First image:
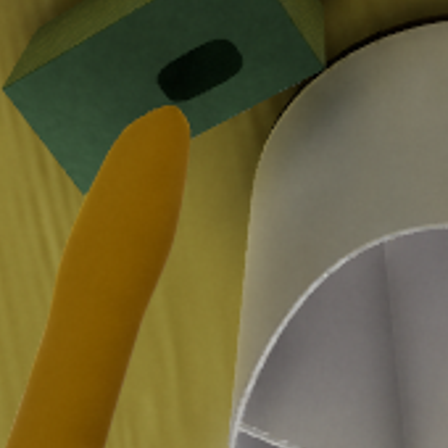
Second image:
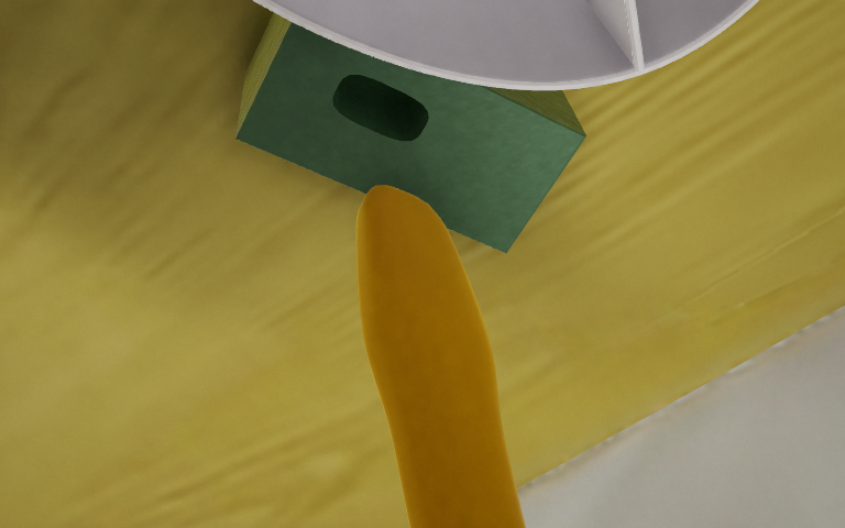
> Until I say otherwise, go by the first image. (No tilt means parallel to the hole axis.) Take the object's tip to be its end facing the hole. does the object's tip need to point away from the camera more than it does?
yes

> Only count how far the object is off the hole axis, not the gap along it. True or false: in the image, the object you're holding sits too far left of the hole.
True
